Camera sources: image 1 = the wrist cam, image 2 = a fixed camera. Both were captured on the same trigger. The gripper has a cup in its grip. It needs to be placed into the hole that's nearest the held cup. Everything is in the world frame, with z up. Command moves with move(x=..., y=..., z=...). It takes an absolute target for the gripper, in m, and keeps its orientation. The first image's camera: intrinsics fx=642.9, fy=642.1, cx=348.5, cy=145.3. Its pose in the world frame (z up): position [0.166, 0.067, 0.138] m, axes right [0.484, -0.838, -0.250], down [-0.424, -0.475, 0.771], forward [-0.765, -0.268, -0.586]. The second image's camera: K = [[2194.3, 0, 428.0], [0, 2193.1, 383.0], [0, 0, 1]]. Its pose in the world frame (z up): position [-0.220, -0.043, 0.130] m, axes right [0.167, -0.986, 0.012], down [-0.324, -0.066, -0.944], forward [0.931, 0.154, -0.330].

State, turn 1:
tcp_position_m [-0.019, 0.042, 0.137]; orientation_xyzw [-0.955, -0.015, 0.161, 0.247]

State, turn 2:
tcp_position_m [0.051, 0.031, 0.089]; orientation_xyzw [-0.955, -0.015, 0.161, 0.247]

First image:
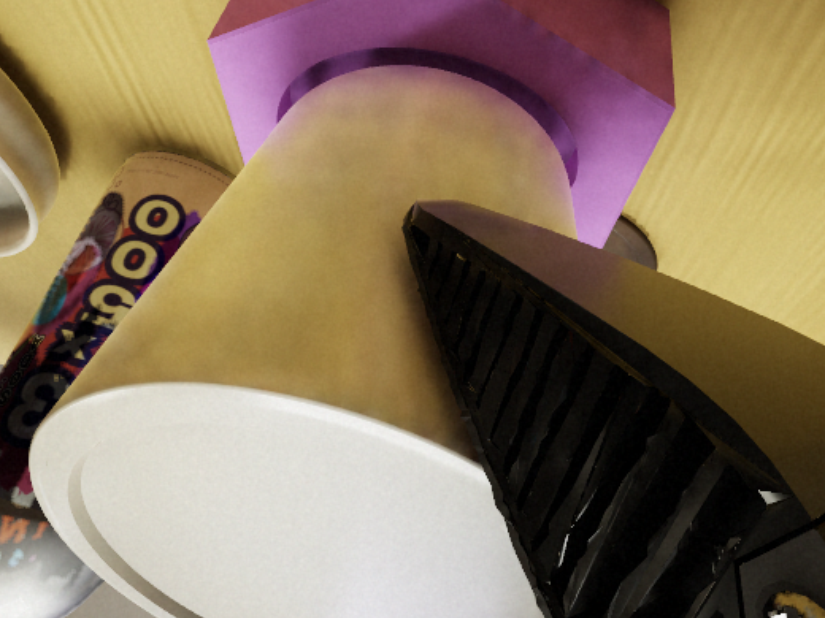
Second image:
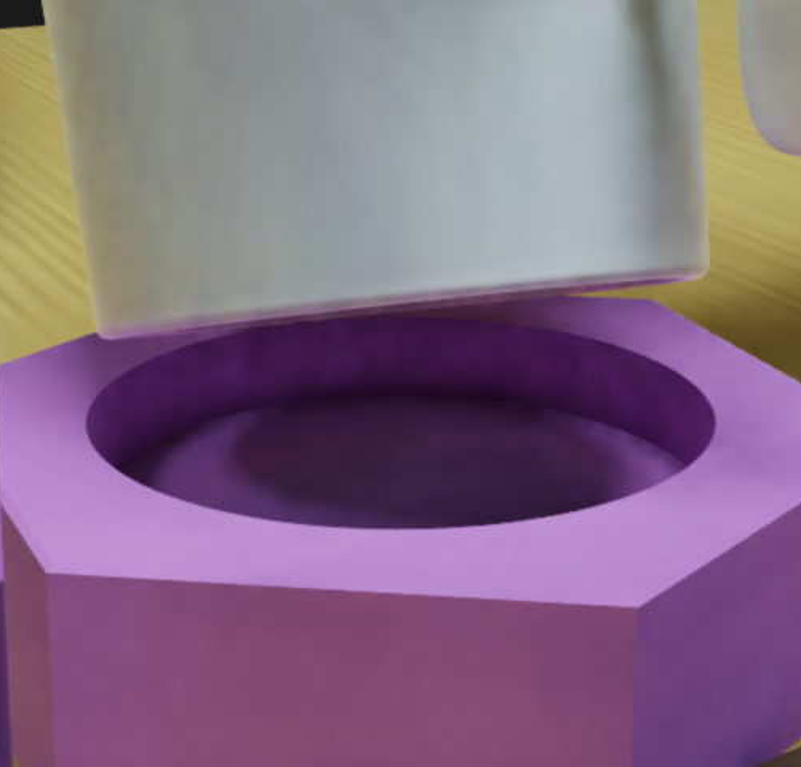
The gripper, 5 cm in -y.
move(x=0.051, y=-0.019, z=0.089)

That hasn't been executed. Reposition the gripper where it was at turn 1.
move(x=-0.019, y=0.042, z=0.137)
